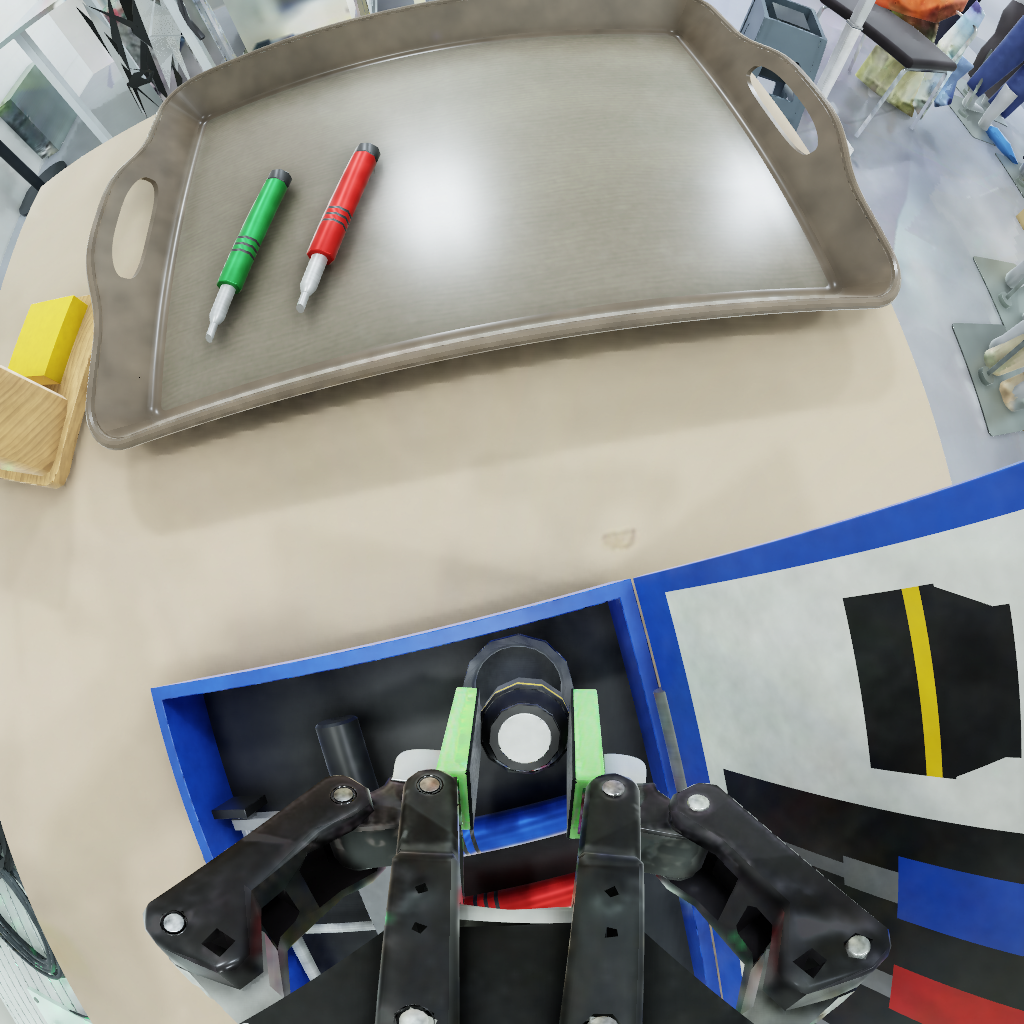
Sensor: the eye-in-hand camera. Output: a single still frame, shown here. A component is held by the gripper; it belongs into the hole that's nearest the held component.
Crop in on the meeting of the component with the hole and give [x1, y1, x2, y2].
[410, 600, 650, 840]
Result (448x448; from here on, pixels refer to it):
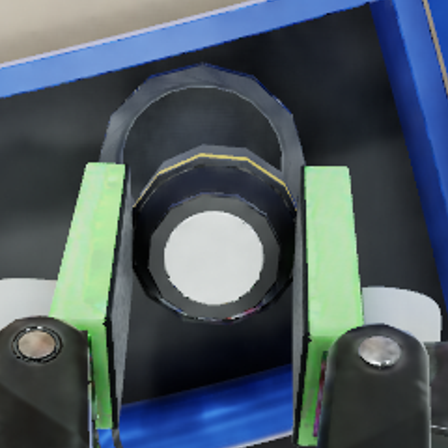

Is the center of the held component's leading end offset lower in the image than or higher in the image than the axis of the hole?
Lower

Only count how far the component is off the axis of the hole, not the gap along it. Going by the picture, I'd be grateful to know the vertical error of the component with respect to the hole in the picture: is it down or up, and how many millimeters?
Down, 7.7 mm

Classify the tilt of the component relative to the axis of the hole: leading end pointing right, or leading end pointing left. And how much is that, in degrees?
Right, 1°

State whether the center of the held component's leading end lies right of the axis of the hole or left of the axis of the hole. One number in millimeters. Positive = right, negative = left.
3.0
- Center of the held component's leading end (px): (217, 222)
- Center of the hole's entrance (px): (201, 167)
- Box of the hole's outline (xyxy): [118, 85, 284, 246]
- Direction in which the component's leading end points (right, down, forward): [0.05, 0.17, 0.98]

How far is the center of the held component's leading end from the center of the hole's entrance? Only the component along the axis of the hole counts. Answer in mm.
Hard to tell from nearly end-on: probably 0 to 15 mm. A look from the side would settle it.
